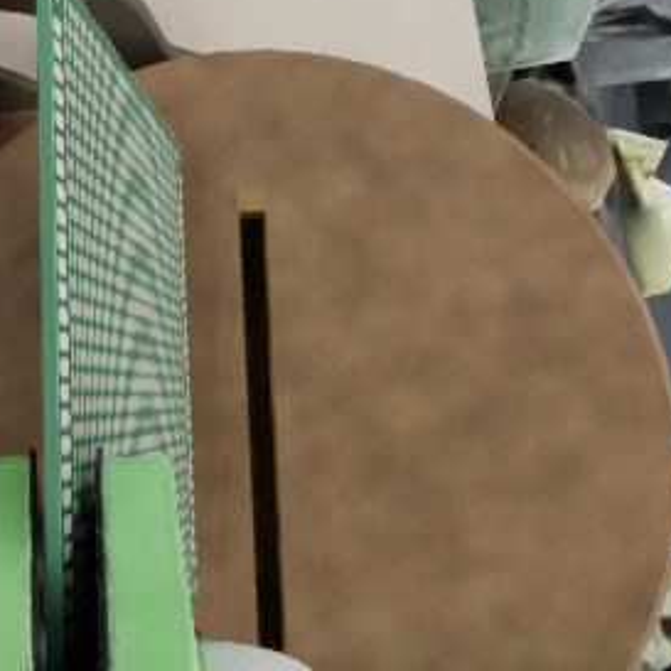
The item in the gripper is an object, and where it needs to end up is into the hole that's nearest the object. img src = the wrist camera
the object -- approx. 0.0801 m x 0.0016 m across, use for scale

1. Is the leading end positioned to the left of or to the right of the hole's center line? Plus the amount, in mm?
13.7 mm left
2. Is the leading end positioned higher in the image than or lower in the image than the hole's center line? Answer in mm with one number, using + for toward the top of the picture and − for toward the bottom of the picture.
13.3
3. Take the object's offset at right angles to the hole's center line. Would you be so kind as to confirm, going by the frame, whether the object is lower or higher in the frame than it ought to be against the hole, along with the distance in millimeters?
Higher, 13.3 mm
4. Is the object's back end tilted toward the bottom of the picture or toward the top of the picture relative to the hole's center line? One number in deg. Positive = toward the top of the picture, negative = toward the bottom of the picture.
2
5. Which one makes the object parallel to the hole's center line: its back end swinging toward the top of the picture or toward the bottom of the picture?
Down
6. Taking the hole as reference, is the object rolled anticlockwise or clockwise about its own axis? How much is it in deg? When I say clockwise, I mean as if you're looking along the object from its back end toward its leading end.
0°
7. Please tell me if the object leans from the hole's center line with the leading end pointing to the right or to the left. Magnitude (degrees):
5° right
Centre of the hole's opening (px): [262, 439]
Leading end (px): [184, 365]
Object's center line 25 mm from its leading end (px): [167, 362]
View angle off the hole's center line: 4°
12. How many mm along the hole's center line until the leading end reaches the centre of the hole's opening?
Can't tell exactly when looking along the axis: probably 0 to 20 mm. A side view would settle it.
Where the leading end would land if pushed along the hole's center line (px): [185, 364]
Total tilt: 6°
